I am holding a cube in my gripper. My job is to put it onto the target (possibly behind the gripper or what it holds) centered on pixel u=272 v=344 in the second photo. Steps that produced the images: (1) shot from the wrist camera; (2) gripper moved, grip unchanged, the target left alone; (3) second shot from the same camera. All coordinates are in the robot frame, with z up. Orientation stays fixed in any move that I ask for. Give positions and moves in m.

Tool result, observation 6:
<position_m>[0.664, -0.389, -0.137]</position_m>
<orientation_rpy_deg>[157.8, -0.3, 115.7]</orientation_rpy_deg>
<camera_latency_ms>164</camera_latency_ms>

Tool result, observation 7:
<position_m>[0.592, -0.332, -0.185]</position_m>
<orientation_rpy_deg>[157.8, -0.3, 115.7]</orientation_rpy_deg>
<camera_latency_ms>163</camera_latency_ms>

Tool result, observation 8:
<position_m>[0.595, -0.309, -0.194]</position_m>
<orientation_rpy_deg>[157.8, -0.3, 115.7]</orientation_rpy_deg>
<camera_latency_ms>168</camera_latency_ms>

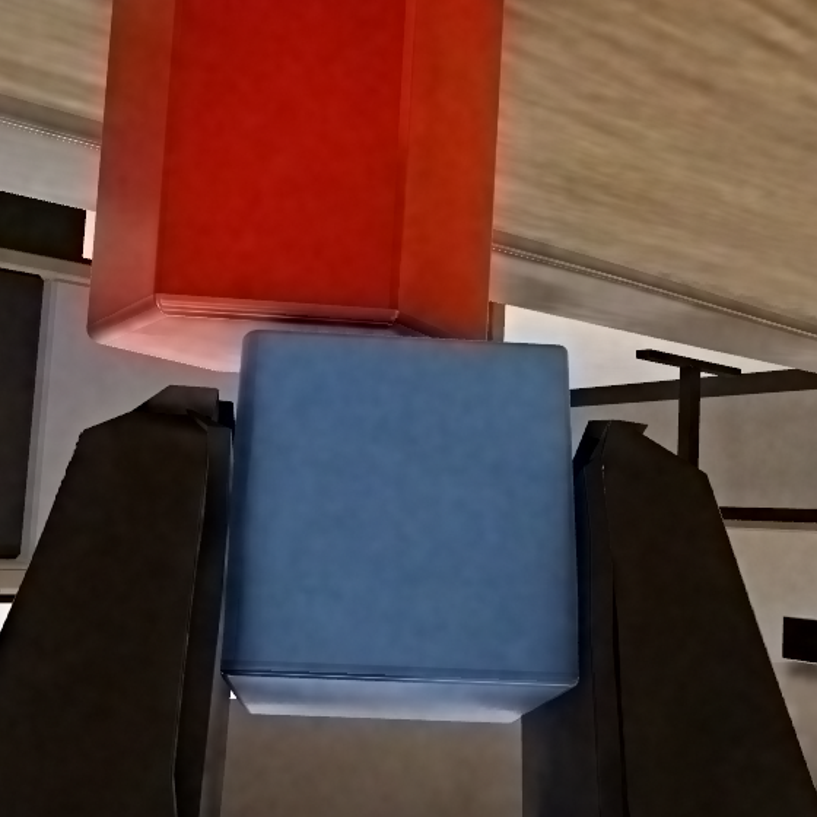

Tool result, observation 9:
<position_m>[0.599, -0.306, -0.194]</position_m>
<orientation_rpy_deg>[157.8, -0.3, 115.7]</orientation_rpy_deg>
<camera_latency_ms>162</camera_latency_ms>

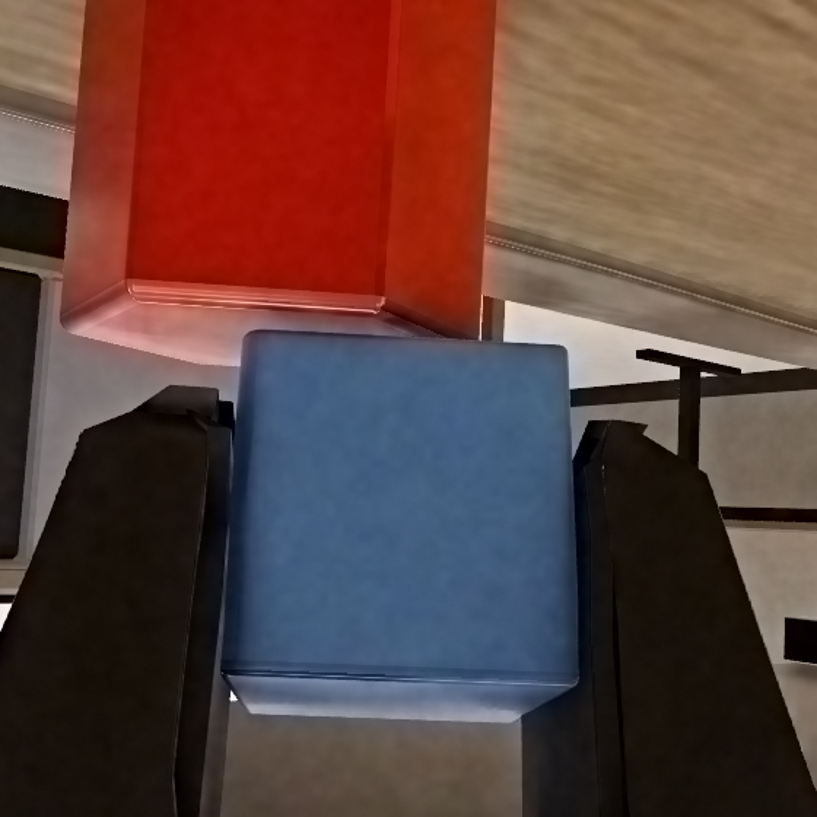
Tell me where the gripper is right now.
[0.599, -0.306, -0.194]

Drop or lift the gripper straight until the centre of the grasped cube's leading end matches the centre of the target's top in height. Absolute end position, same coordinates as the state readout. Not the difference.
[0.599, -0.306, -0.199]

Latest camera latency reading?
162 ms
